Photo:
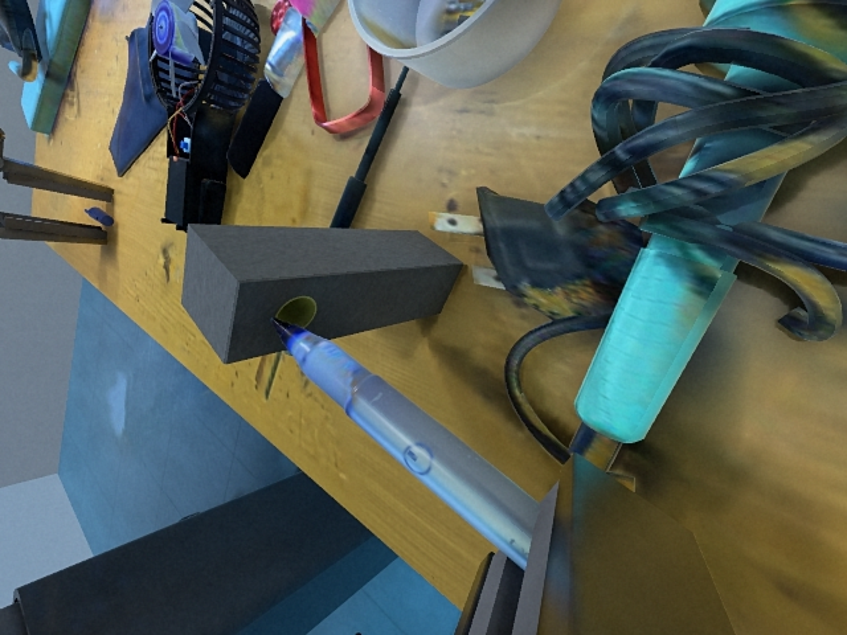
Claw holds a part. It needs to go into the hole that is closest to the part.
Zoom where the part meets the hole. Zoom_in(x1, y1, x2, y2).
zoom_in(170, 250, 340, 420)
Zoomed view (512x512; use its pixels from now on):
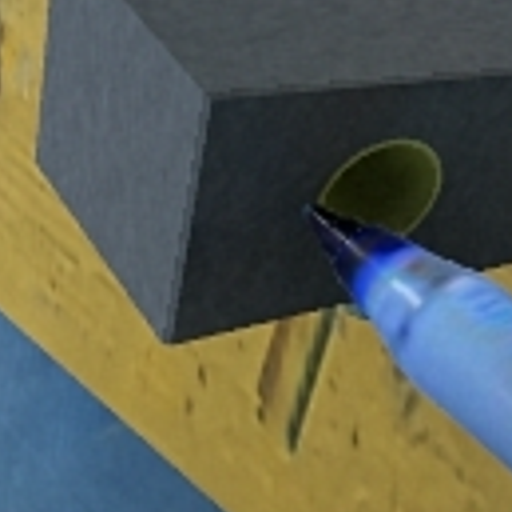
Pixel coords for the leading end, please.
[306, 206]
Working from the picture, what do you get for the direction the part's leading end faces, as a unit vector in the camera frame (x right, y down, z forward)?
[-0.78, -0.55, 0.31]
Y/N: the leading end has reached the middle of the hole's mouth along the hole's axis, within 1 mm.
yes
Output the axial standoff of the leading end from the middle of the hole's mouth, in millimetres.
0.1 mm
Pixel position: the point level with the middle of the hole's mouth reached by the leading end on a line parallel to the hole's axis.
[305, 205]
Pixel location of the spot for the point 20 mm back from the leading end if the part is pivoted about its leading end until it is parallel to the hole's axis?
[454, 377]
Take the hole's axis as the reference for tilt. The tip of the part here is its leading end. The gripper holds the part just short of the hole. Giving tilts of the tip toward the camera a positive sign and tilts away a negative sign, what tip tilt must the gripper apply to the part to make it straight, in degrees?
-8°
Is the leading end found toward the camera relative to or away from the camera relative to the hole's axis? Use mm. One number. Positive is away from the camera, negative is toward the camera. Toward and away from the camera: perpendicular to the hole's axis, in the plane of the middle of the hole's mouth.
-4.7
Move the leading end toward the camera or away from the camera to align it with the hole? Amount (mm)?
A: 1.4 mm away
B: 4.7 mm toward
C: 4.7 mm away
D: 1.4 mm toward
C
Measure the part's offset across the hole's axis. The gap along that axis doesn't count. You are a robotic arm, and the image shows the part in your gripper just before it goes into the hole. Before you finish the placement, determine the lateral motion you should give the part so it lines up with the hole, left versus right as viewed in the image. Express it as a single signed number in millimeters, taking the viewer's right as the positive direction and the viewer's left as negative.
+4.6 mm
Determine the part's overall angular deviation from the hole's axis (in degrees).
10°
